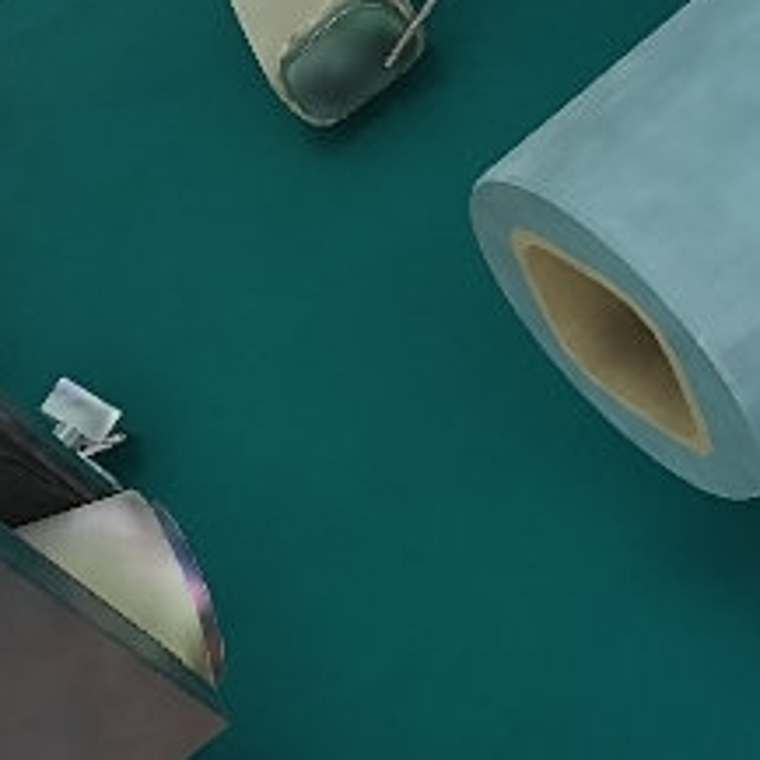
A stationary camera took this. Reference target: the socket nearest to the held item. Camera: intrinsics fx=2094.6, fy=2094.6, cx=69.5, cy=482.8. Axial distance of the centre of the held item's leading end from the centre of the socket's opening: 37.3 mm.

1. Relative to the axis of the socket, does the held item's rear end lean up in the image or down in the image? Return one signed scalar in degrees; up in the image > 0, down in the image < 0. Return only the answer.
20

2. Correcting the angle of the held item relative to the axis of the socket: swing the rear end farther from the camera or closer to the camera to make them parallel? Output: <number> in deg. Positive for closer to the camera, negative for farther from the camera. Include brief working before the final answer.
If it were straight, the held item would be seen about 86° from end-on
It's seen about 82° from end-on
Its rear end leans 86 - 82 = 4° closer to the camera, so its leading end points farther from the camera
So: -4

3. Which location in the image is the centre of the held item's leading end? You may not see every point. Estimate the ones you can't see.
[194, 589]

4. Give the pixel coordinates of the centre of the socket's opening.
[610, 342]

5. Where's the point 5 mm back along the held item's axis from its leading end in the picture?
[135, 611]

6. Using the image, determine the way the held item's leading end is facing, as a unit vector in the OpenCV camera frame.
[0.94, -0.34, 0.09]

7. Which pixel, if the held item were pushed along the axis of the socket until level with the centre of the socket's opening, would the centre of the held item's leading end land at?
[554, 286]

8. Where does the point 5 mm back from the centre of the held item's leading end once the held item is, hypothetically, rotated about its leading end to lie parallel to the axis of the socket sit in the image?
[146, 630]
